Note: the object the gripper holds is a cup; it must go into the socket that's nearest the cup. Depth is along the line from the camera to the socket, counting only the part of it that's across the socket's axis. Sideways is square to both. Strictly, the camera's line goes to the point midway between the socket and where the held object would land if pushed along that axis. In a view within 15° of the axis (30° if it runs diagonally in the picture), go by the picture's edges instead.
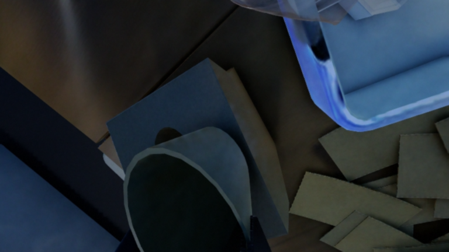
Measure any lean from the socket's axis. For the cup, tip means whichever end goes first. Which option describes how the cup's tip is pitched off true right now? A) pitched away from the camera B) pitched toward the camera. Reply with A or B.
A

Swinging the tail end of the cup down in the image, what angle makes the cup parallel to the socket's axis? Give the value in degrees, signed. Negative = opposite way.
-12

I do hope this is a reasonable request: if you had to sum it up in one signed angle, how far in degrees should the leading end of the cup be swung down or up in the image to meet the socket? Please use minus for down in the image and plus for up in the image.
-12°

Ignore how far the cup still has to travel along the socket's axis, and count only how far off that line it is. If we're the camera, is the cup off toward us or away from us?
toward us

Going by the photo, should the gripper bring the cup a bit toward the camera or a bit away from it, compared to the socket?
A bit away from the camera, 29 mm.

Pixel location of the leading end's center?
(222, 161)

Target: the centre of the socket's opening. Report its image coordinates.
(176, 163)

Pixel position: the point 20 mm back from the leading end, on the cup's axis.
(213, 181)

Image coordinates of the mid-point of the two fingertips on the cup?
(249, 214)

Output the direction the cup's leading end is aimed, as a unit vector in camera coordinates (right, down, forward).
[0.15, -0.18, 0.97]

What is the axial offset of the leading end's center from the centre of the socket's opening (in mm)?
7

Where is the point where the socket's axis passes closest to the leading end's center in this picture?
(168, 165)

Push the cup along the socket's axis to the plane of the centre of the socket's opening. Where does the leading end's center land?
(227, 159)

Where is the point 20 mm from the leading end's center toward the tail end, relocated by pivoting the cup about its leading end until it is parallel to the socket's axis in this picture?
(204, 172)
